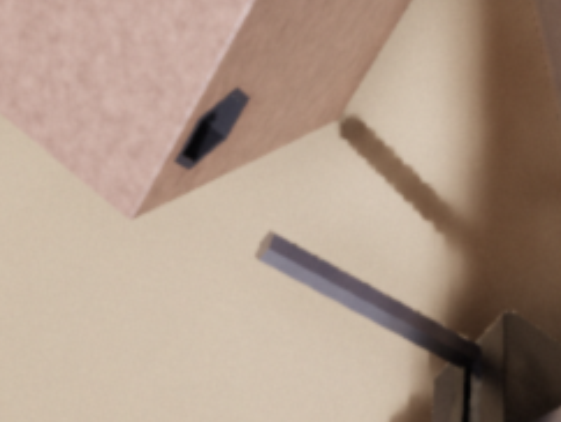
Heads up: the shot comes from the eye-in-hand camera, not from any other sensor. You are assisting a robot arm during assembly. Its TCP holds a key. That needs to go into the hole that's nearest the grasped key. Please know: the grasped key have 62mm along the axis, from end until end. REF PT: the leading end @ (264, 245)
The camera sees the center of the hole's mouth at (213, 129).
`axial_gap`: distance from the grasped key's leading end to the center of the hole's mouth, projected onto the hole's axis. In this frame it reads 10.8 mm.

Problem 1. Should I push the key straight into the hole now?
No. Swing the key's back end 9 degrees toward the bottom of the picture and 30 degrees to the near side, pivoting on its leading end. Shift the key 7.0 mm toward the top of the picture and 12.5 mm to the near side. Then guide it straight in.
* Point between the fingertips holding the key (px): (533, 377)
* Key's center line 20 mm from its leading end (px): (393, 315)
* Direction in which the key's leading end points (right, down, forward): [-0.80, -0.49, -0.34]
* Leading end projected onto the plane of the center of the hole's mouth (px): (199, 192)
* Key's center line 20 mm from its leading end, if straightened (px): (388, 345)
